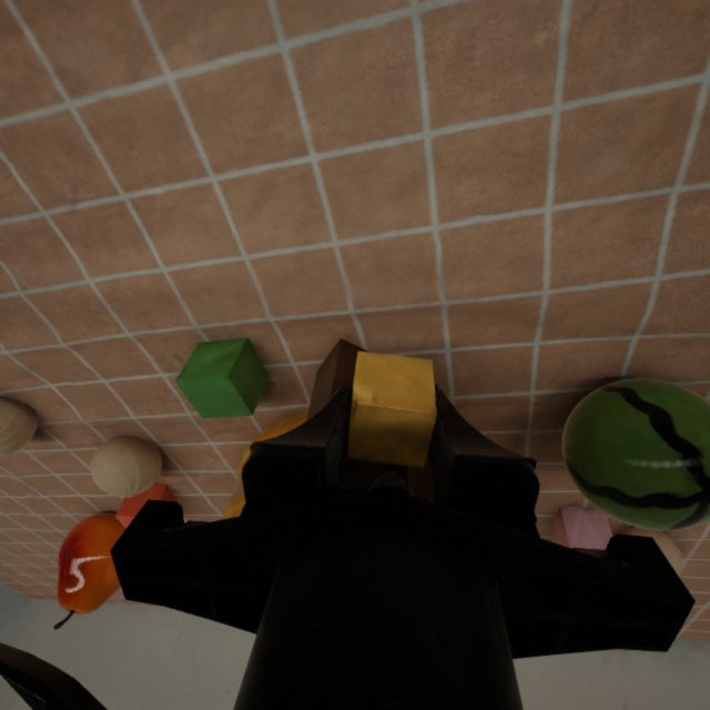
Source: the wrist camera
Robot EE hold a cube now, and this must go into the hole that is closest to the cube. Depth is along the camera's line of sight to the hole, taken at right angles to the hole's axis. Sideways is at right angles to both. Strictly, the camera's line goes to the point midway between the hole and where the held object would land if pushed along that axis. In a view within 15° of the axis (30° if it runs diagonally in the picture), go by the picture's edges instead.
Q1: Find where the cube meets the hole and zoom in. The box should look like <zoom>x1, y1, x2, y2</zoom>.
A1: <zoom>270, 320, 490, 540</zoom>
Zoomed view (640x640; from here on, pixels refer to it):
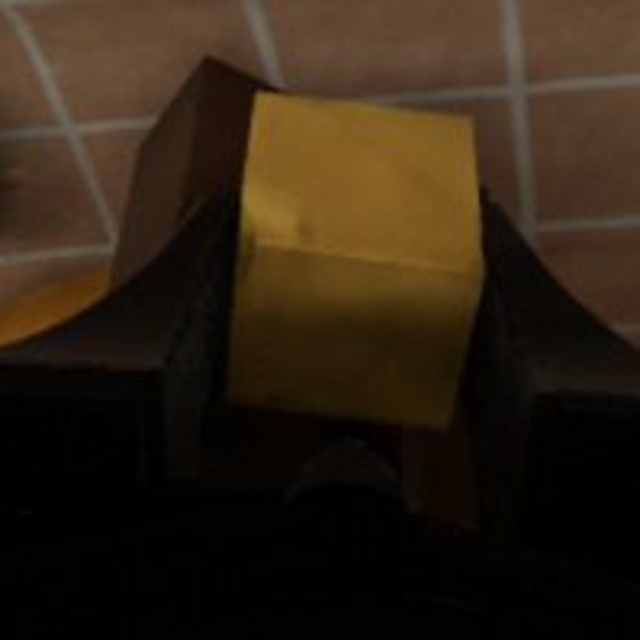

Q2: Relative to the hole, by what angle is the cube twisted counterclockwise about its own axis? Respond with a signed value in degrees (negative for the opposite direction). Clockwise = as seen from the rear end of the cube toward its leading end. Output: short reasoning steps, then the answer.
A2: Across its leading end, its midline runs from (236, 321) to (443, 345)
Matched to the hole, that would run from (235, 323) to (443, 343)
So it's rolled about 1° clockwise
Answer: -1

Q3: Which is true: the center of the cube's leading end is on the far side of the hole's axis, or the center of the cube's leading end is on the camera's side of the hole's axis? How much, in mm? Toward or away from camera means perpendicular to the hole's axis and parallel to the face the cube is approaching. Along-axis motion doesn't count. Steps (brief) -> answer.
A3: Leading end at (339, 333), hole at (310, 359)
Gap along the axis ≈ 9.4 mm
Pushed straight in, it lands at (309, 360)
Its miss has a component of 1.3 px towards the camera
Scale that way ≈ 4.29 px/mm
Offset = 1.3 / 4.29 = 0.3 mm
Answer: 0.3 mm to the camera's side

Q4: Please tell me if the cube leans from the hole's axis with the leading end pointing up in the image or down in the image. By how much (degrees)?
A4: 24 degrees down

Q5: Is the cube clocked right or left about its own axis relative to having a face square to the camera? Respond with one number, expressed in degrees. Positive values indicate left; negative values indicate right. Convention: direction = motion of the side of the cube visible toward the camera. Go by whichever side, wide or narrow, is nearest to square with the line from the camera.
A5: -6

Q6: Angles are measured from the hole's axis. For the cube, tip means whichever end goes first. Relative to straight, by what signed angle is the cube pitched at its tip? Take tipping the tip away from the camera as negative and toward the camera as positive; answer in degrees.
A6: -10°

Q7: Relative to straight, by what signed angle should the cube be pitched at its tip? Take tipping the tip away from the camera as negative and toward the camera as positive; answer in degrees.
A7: +10°
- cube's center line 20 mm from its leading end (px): (354, 245)
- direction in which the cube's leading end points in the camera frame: [-0.07, 0.79, 0.61]
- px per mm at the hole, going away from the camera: 4.3
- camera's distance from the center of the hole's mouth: 20.6 cm
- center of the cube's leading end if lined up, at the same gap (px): (340, 331)
